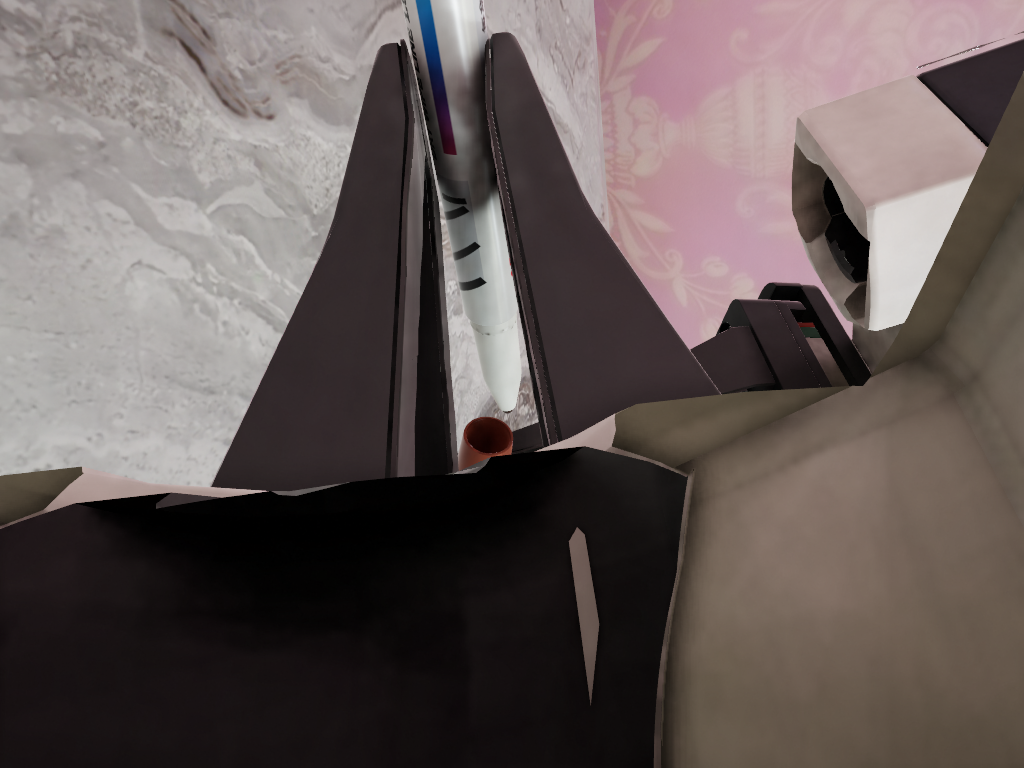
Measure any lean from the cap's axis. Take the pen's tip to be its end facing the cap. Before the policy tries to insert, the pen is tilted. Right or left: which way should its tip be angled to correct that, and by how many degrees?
Left, 13 degrees

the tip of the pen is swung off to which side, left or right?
right

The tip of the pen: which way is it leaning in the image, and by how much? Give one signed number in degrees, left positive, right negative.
-13°

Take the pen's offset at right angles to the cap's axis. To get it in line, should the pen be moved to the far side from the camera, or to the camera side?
To the camera side, 3.4 mm.

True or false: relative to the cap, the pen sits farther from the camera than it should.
True

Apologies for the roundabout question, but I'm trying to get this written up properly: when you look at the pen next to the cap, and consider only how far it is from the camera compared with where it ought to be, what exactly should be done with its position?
Move it closer to the camera

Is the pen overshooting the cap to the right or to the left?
right

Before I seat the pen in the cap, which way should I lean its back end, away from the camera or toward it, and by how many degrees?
Away from the camera, by 6 degrees.
